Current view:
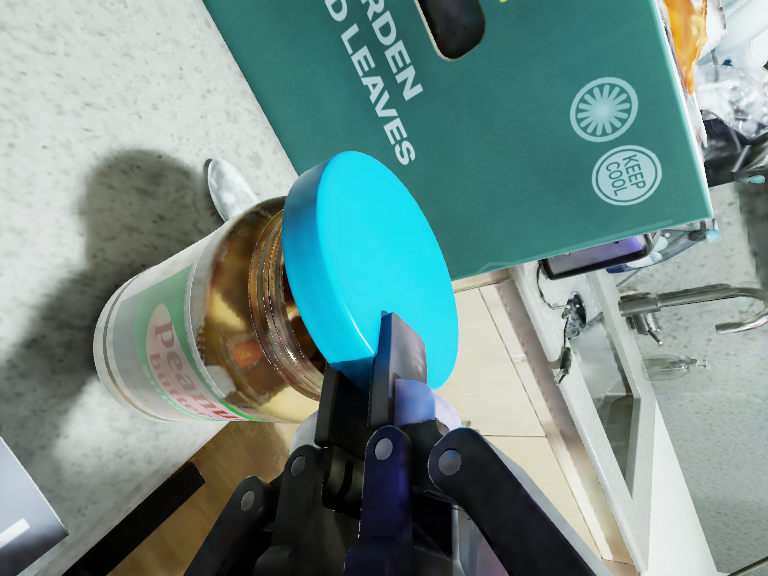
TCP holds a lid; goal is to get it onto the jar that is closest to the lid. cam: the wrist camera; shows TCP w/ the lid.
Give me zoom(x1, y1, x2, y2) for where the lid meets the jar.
zoom(150, 60, 560, 470)
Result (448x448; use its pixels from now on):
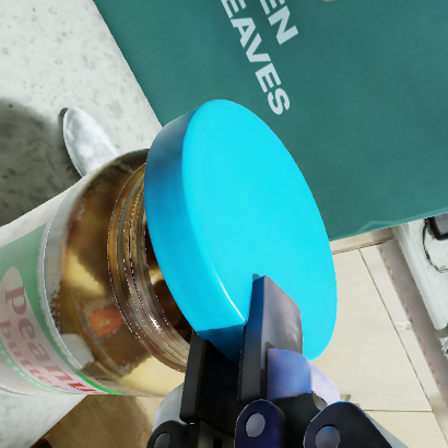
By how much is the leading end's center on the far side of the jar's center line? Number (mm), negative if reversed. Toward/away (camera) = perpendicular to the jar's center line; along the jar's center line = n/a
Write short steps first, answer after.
Leading end at (239, 239), jar at (231, 252)
Gap along the axis ≈ 11.5 mm
Pushed straight on, it lands at (217, 246)
Its miss has a component of 11.8 px to the near side
Scale that way ≈ 1.79 px/mm
Offset = 11.8 / 1.79 = 6.6 mm
So: -6.6
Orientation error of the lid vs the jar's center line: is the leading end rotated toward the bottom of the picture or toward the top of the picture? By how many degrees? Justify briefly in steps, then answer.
Leading end at (239, 239)
10 mm back along its center line: (262, 230)
If it were straight, that would be at (260, 233)
The difference has a component of 2.5 px toward the top of the picture
At about 2.86 px/mm, that's 2.5 / 2.86 = 0.9 mm
Its back end leans asin(0.9 / 10) = 5° that way, so its leading end points toward the bottom of the picture
So: 5 degrees down
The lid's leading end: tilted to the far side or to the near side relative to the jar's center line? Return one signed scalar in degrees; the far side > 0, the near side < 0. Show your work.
If it were straight, the lid would be seen about 49° from end-on
It's seen about 60° from end-on
Its back end leans 60 - 49 = 11° to the far side, so its leading end points to the near side
So: -11
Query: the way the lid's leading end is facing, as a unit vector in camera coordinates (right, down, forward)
[-0.82, 0.32, 0.47]
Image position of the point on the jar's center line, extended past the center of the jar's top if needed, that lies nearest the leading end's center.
(253, 246)
